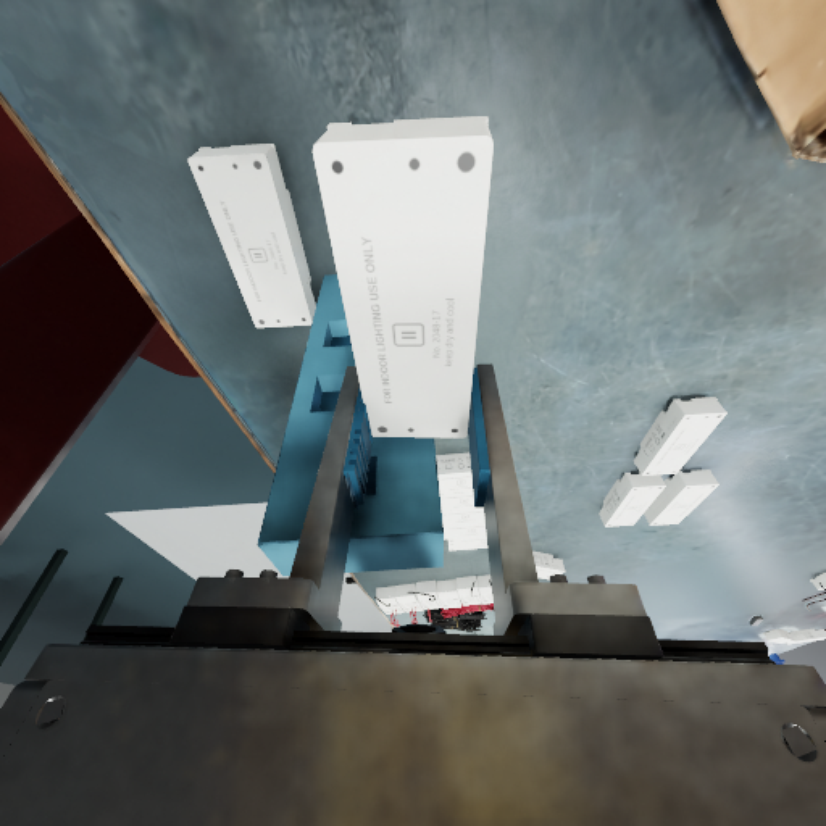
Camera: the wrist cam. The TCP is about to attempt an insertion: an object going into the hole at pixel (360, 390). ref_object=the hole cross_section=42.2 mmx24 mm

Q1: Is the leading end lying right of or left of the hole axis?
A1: Right
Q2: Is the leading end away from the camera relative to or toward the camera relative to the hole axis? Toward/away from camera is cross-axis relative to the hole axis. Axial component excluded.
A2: Toward
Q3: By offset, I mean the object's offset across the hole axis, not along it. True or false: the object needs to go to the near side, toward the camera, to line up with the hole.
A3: False
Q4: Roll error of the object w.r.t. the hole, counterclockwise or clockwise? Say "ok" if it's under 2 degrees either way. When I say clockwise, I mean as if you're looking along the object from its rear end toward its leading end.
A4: Clockwise
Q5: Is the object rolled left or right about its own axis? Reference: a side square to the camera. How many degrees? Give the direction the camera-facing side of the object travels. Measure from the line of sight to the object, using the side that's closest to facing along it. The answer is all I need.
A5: Left, 5 degrees
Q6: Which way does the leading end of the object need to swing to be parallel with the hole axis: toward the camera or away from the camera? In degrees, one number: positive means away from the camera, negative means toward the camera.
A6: 0
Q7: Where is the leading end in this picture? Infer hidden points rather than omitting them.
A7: (419, 419)
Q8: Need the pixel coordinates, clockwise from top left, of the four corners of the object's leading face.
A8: (376, 402), (465, 402), (467, 438), (370, 437)
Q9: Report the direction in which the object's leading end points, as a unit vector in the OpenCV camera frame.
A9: [0.05, 0.68, 0.73]
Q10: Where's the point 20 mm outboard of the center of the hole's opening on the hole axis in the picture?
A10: (353, 355)
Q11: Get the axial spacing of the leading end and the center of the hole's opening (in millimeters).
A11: 3.9 mm
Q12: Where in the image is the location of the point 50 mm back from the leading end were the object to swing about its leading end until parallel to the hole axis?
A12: (413, 309)
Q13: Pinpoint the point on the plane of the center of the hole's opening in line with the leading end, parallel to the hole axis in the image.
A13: (419, 425)
